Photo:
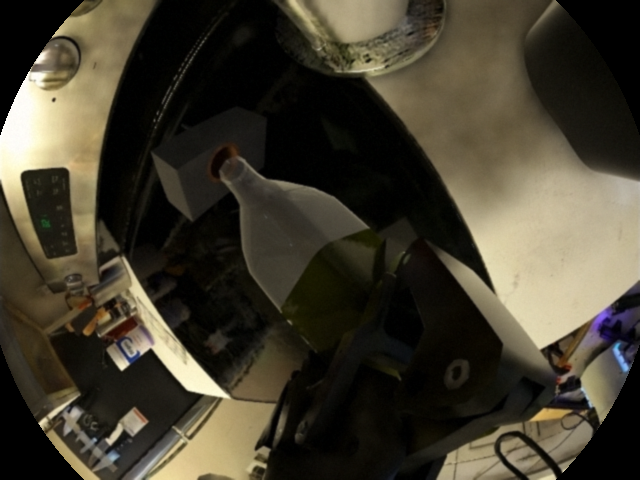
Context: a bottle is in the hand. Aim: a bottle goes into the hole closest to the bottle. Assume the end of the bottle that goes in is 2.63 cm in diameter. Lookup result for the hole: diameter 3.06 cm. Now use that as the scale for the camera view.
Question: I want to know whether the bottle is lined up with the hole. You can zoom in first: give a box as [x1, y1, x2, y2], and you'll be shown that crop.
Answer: [180, 110, 370, 300]
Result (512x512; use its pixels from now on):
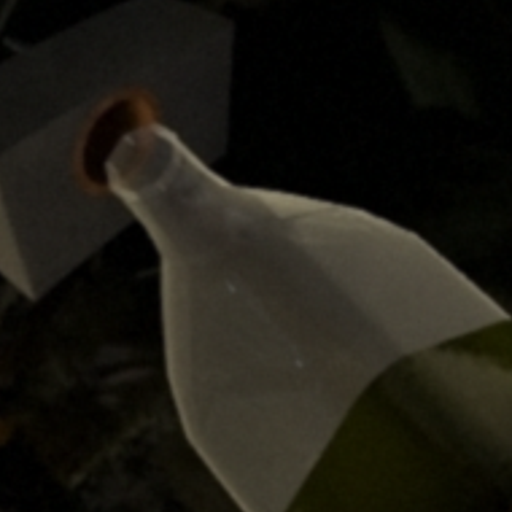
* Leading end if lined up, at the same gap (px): (150, 160)
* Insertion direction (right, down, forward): [-0.83, -0.53, 0.16]
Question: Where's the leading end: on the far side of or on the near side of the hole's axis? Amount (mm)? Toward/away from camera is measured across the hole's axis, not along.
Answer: Near side, 3.6 mm
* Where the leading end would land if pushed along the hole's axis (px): (110, 142)
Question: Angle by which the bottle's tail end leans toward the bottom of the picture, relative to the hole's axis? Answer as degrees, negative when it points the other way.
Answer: +11
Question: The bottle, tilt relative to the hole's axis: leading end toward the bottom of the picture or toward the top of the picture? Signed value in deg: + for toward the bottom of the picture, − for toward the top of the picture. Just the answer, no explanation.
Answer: -11
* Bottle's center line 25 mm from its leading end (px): (182, 203)
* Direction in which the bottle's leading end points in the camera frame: [-0.67, -0.66, 0.34]
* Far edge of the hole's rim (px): (143, 156)
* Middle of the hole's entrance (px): (119, 142)
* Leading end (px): (142, 160)
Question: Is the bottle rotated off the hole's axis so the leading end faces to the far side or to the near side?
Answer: Far side
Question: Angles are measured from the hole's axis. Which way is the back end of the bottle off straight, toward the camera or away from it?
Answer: Toward the camera, by 12°.
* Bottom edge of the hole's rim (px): (94, 183)
